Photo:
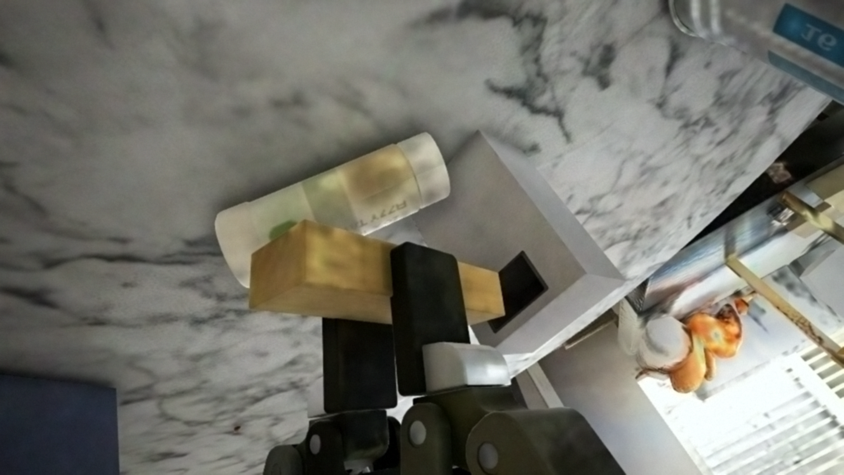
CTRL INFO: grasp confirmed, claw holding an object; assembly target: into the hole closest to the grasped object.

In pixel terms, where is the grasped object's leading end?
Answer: x=472, y=303
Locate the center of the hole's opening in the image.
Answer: x=508, y=292
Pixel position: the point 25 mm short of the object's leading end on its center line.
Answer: x=422, y=293
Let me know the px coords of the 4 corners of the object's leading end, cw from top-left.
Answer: x=443, y=292, x=498, y=272, x=506, y=315, x=448, y=331
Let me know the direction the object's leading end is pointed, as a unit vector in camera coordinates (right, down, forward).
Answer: [0.70, 0.21, 0.68]
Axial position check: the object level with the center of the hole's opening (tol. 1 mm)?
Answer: No
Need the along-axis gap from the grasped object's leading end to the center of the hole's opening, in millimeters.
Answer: 30.4
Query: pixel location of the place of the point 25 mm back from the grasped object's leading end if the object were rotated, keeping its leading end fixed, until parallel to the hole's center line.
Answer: x=421, y=300
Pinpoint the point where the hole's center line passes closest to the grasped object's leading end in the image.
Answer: x=460, y=288
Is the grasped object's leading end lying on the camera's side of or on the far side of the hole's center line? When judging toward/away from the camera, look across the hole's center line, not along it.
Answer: Camera's side
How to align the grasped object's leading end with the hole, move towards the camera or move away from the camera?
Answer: Away
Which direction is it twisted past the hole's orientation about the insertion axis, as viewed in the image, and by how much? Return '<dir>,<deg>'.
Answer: clockwise,21
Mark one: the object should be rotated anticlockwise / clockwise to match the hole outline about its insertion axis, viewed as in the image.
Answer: anticlockwise
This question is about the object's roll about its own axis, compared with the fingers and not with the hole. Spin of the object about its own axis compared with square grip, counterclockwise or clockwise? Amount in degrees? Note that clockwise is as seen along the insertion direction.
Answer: 1° clockwise
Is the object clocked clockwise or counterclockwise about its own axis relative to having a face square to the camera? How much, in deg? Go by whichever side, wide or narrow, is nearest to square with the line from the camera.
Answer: 23° counterclockwise
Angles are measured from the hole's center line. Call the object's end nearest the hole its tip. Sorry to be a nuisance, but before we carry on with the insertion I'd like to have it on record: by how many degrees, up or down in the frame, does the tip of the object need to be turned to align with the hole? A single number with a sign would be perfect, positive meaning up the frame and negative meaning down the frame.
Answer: +5°
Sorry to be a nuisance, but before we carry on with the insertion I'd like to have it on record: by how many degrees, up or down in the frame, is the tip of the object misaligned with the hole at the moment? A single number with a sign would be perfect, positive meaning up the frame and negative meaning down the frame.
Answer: -5°
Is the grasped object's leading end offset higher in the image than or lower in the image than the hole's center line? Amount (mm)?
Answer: 4.8 mm lower
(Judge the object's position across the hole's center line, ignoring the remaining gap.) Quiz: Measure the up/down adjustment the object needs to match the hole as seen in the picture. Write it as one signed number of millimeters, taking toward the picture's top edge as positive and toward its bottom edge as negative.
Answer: +4.8 mm
